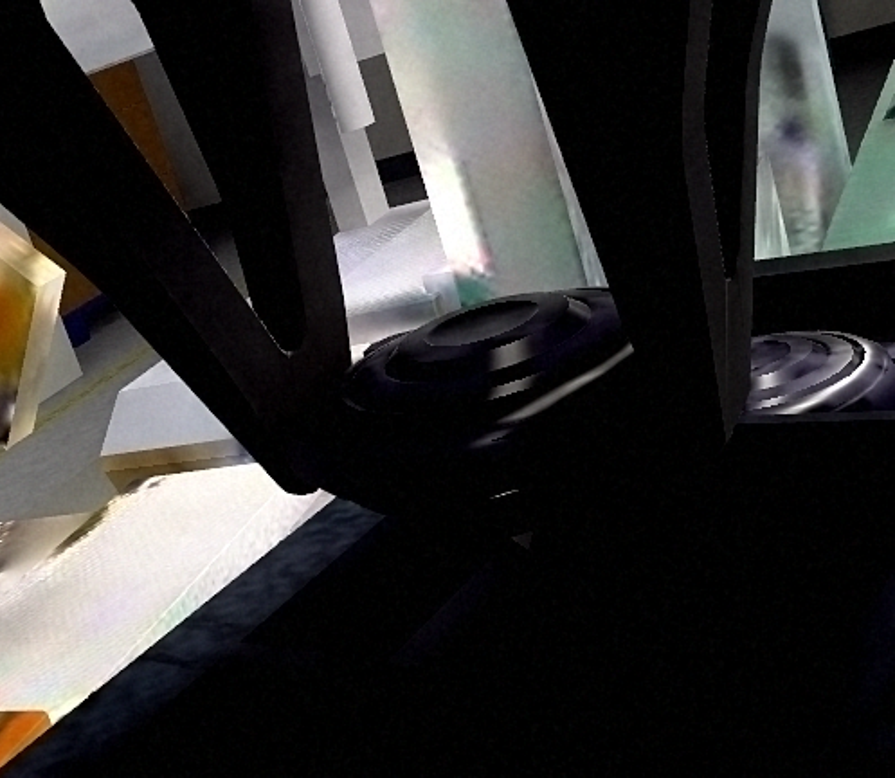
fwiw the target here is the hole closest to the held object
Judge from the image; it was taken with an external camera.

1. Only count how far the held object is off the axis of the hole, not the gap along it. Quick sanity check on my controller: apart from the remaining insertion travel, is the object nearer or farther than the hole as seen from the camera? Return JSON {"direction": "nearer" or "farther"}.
{"direction": "nearer"}

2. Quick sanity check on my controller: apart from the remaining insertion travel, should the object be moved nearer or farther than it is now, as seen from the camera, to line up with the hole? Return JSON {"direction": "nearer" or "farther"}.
{"direction": "farther"}

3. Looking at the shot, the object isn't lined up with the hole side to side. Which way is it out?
Left
